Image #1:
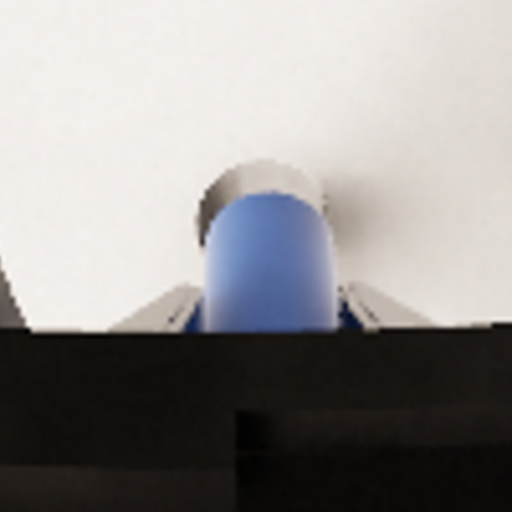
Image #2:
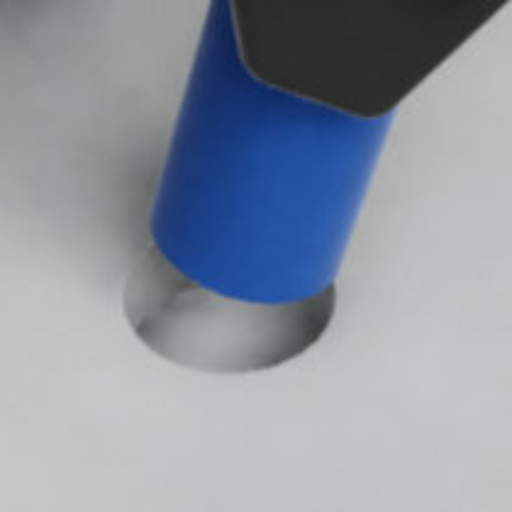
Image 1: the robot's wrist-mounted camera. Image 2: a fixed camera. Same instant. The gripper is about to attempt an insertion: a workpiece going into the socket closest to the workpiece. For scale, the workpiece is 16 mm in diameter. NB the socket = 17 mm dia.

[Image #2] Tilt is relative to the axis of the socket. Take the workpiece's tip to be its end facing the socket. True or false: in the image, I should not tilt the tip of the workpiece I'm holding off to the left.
True
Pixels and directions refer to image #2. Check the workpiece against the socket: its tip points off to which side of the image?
Left
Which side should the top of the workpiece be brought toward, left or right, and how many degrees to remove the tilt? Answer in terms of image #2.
Left, 15°
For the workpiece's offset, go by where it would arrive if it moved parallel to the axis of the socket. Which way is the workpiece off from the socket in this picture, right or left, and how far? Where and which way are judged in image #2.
Right, 2 mm
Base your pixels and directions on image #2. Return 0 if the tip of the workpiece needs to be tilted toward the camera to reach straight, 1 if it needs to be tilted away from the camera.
1
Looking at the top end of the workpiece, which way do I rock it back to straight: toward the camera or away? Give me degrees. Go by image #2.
Toward the camera, 2°
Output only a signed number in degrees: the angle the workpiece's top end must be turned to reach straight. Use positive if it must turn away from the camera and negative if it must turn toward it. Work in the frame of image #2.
-2
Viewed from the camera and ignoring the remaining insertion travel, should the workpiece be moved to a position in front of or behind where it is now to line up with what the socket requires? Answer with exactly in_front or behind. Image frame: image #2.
in_front
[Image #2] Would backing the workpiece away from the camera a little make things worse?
Yes
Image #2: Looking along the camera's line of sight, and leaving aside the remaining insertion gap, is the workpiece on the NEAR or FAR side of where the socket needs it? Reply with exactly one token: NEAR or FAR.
FAR
